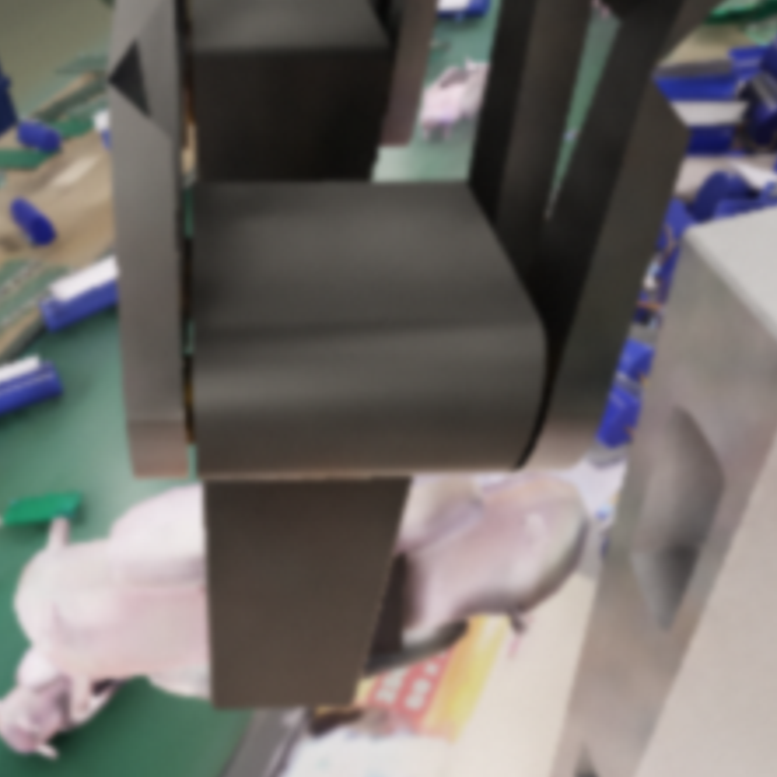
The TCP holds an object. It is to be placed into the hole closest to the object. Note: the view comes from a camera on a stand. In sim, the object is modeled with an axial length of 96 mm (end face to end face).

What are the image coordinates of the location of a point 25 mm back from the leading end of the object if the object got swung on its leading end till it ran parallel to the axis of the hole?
(427, 566)

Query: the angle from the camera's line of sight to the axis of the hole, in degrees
68

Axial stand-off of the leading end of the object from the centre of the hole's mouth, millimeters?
12.9 mm

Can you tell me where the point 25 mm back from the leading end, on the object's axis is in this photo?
(427, 562)

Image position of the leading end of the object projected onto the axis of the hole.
(585, 540)

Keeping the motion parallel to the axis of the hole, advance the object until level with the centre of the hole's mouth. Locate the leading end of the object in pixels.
(666, 523)

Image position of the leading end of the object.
(582, 538)

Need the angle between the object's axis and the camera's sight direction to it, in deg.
71

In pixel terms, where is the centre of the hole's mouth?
(670, 525)

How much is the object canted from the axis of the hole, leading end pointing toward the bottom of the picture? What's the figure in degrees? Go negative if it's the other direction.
+1
